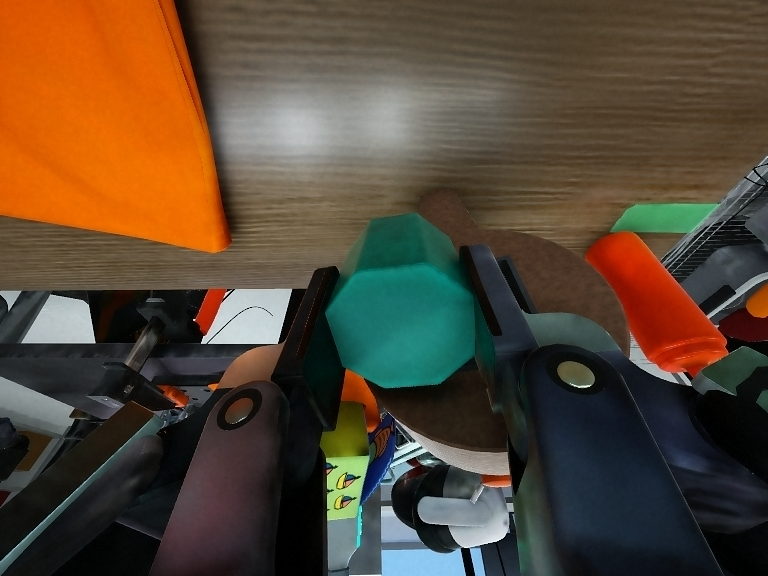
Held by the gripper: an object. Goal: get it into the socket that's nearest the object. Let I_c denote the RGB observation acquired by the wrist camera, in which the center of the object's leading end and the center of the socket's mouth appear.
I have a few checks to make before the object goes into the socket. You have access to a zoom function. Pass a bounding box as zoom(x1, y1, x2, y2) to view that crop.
zoom(270, 110, 700, 540)
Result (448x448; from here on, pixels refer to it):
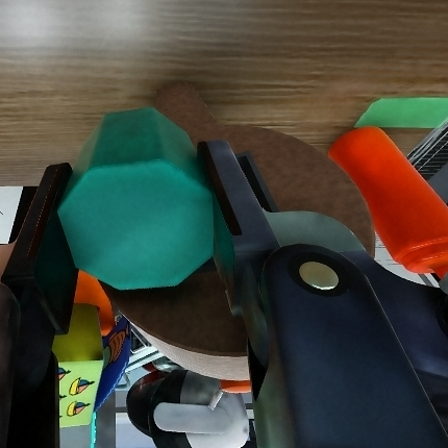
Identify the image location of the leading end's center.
(144, 238)
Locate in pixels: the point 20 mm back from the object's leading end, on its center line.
(136, 186)
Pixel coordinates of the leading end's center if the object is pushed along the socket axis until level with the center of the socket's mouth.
(153, 256)
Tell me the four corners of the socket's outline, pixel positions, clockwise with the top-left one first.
(149, 177), (245, 155), (291, 251), (161, 272)
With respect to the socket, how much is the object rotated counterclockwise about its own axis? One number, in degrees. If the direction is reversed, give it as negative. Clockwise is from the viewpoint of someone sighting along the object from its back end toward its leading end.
0.8
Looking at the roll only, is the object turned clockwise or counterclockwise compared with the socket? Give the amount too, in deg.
0.8 deg counterclockwise
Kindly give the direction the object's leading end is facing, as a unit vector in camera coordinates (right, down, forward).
[0.16, 0.86, 0.48]
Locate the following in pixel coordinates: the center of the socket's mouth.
(207, 208)
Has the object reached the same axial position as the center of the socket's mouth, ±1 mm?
No
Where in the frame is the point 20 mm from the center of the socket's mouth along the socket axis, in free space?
(202, 173)
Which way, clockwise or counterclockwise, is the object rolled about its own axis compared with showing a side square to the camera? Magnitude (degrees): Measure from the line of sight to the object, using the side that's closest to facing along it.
3.4 deg clockwise
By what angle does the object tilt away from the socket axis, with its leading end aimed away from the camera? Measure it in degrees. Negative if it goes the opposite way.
-18.2
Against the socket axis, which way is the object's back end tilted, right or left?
Right
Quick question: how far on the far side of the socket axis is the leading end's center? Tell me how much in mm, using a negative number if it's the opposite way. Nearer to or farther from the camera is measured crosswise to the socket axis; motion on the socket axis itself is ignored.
-14
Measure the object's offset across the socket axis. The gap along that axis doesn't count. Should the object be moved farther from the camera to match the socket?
Yes
